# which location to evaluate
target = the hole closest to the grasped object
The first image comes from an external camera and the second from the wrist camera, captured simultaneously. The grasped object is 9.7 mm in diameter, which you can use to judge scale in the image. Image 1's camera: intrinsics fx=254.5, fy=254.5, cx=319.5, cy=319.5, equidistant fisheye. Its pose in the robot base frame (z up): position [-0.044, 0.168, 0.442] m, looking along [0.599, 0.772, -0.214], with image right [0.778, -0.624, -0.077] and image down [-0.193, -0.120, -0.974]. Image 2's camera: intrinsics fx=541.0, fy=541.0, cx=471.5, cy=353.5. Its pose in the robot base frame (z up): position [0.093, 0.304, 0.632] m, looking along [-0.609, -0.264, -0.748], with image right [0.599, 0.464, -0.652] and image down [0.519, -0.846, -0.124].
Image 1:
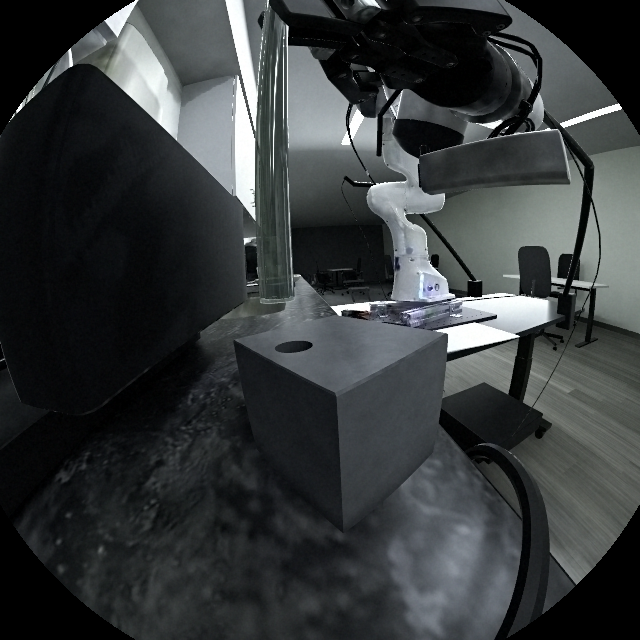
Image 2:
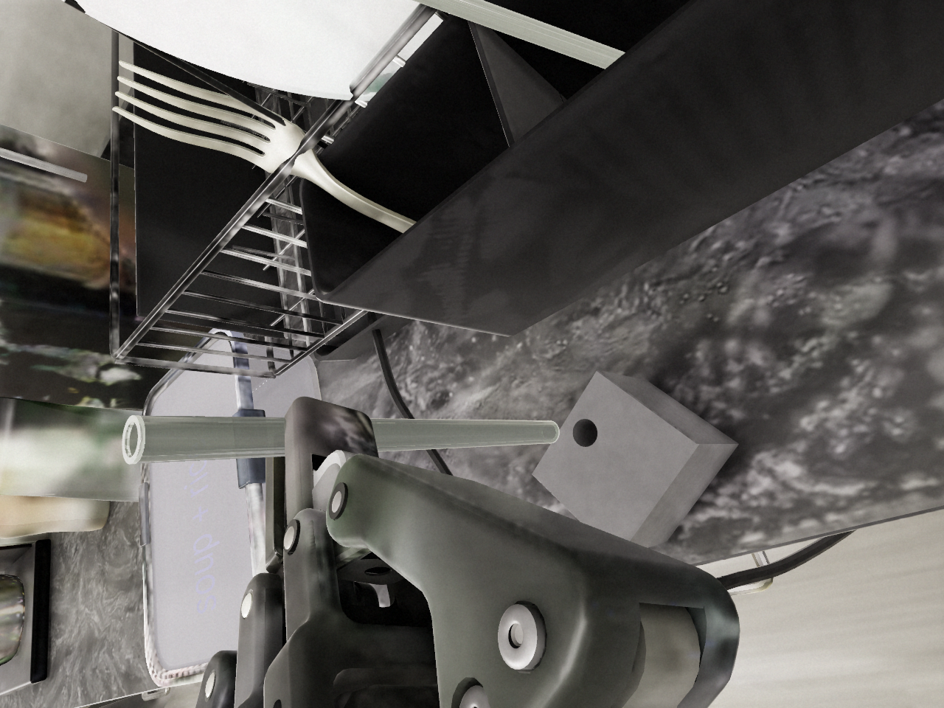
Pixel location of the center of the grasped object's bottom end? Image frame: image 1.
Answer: (277, 300)

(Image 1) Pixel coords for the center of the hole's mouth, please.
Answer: (293, 346)

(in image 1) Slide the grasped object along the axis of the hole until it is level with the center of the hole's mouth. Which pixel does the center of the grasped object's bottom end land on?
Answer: (283, 355)

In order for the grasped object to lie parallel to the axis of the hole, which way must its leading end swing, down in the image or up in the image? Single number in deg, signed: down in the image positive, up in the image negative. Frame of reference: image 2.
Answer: 1

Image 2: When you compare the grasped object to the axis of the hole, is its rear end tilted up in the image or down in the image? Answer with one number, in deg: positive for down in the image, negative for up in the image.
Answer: 1

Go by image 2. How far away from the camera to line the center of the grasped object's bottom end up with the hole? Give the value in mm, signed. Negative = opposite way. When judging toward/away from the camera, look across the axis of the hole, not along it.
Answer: -8.1

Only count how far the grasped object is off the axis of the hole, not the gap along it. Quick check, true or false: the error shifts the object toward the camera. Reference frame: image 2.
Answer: False

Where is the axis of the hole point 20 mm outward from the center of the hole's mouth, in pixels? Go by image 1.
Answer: (287, 283)

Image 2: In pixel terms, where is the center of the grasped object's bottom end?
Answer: (549, 431)

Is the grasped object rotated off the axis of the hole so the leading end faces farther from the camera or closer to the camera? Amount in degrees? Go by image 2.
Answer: farther, 1 degree

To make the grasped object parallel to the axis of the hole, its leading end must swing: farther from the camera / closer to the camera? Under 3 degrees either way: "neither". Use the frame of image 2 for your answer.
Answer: neither

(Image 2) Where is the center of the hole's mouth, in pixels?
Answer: (584, 432)

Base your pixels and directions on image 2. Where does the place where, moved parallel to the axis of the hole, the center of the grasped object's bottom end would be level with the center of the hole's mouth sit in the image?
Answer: (568, 432)

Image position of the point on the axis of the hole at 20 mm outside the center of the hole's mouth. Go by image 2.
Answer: (560, 432)

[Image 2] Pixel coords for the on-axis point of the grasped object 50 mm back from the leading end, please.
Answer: (476, 433)

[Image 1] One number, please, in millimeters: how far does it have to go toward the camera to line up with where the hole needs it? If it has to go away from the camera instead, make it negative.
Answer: -7.3 mm

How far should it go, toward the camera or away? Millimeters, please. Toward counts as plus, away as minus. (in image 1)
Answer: -7.3 mm
